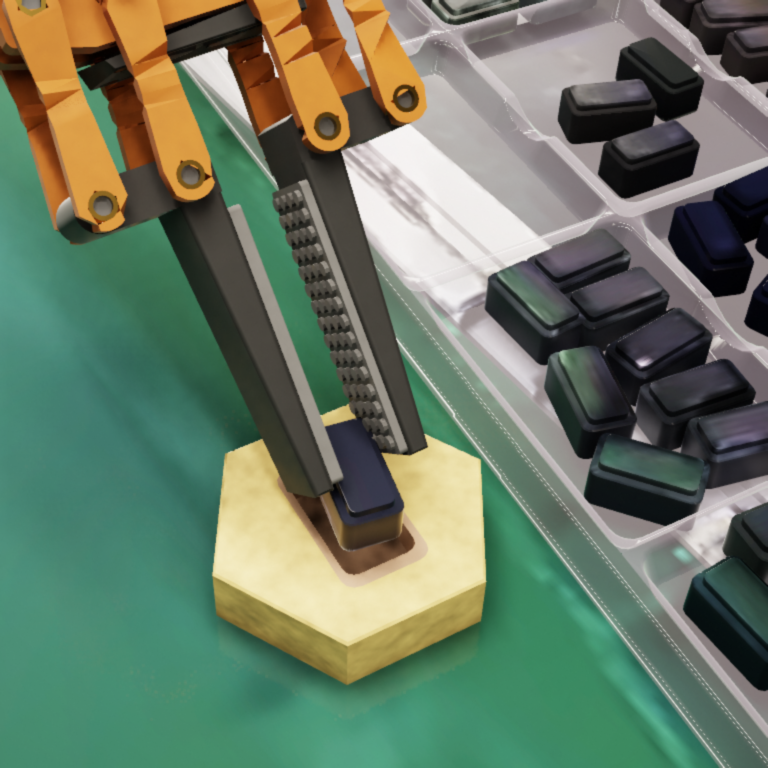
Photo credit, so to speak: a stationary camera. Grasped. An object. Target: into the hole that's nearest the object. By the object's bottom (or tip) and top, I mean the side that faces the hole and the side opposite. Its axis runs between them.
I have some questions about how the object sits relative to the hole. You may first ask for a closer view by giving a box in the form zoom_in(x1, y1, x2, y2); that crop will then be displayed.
zoom_in(260, 420, 460, 620)
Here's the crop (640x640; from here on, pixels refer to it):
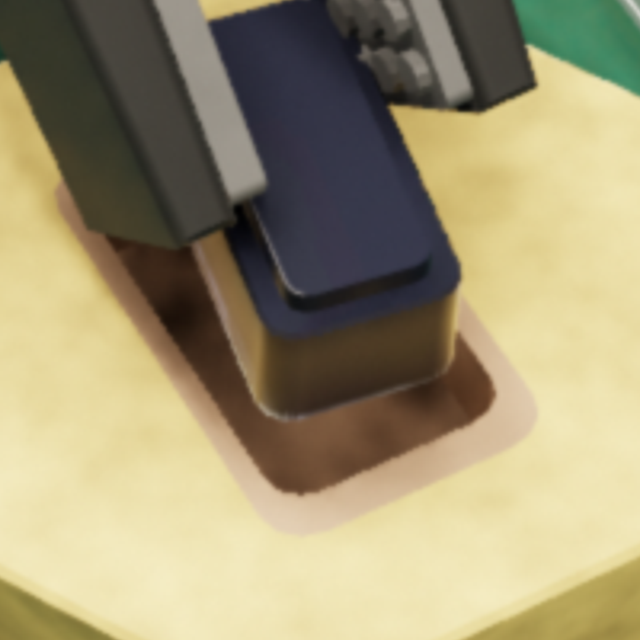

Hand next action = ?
Swing the object's top 4° farther from the camera, pivoting on its bottom. Twist it 9° counterclockwise, as seen from its top. Then slide it straight in.

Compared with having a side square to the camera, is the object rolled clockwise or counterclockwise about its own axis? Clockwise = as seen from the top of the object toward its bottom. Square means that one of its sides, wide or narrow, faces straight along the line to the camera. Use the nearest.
Counterclockwise

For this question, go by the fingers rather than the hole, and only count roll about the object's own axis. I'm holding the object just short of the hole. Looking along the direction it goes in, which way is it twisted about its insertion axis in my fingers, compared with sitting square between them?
Clockwise

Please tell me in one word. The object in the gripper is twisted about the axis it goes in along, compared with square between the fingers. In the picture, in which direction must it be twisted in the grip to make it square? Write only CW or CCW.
CCW

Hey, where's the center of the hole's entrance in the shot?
(292, 300)

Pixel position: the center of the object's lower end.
(298, 249)

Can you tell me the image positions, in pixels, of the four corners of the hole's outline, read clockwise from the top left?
(80, 199), (300, 108), (511, 405), (283, 507)

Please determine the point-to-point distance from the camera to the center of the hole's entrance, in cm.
34.1 cm

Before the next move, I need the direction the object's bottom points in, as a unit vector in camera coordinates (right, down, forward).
[-0.05, 0.62, 0.79]

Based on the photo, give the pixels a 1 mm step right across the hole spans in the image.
14.0

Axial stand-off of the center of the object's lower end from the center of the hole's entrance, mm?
5.9 mm

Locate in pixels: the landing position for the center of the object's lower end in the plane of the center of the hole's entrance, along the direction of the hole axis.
(297, 300)
